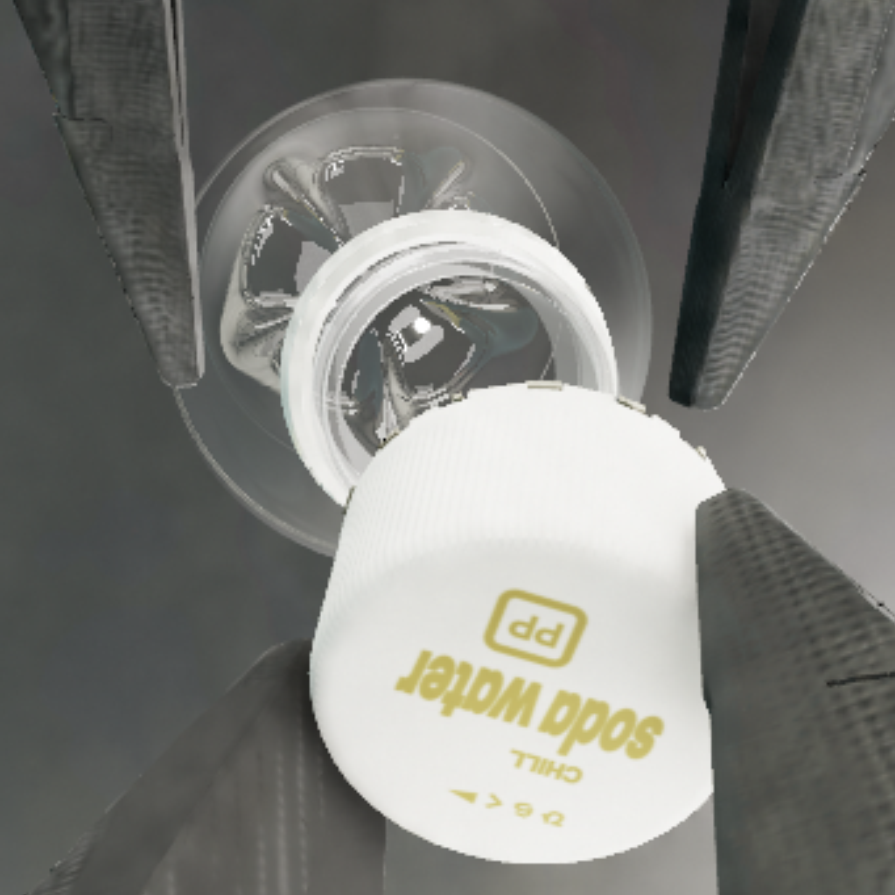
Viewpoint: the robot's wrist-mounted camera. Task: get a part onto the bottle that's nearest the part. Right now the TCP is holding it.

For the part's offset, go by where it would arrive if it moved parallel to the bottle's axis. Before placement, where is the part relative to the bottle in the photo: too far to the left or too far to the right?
It's too far to the right.
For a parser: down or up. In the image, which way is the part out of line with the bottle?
down
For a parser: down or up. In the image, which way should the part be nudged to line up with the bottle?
up
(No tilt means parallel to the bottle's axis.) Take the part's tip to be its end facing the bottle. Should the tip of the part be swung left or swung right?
It should be swung left.
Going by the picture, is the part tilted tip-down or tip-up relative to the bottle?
tip-up
